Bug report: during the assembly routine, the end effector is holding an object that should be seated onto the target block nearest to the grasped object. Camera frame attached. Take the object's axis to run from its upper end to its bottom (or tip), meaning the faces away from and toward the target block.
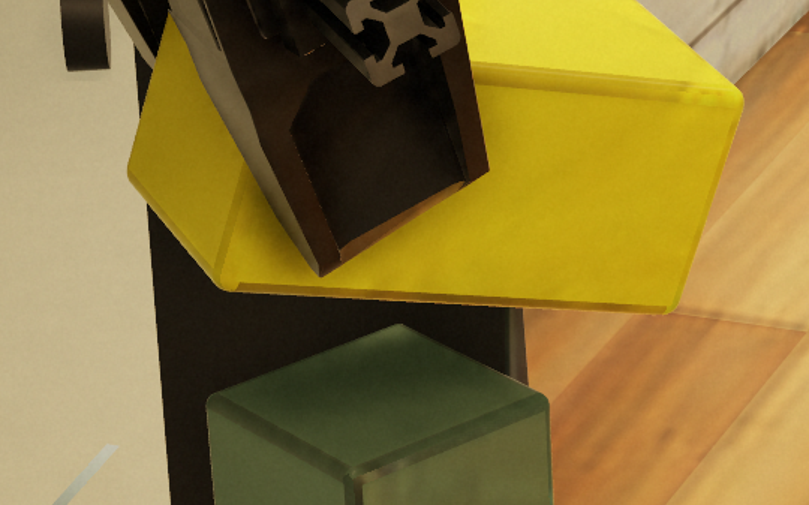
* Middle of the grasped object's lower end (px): (402, 252)
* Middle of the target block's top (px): (376, 393)
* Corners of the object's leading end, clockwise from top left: (118, 180), (568, 212), (679, 322), (215, 296)
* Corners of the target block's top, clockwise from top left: (199, 392), (400, 317), (555, 393), (350, 476)
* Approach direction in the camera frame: [0.03, 0.90, 0.43]
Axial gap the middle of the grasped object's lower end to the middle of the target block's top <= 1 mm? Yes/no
No
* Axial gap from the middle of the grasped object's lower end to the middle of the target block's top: 17.3 mm
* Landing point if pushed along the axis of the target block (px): (410, 388)
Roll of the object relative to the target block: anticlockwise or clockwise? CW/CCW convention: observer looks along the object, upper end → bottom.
Clockwise
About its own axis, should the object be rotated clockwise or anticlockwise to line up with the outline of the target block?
Anticlockwise
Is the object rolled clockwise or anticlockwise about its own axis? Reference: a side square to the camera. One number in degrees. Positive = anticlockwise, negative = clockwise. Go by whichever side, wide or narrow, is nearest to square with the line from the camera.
32.4
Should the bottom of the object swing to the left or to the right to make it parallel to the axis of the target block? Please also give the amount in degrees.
Right, 18.8 degrees
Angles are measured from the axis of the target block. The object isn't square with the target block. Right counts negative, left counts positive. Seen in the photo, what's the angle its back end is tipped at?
-18.8°
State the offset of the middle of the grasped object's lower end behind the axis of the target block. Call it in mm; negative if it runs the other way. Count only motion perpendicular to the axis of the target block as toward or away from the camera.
0.8
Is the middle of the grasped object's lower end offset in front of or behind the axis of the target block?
Behind
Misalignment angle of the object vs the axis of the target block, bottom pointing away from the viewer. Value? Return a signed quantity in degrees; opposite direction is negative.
-0.7
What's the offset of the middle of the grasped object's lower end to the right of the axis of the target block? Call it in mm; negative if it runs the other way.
4.0
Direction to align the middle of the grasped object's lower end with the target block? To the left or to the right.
Left
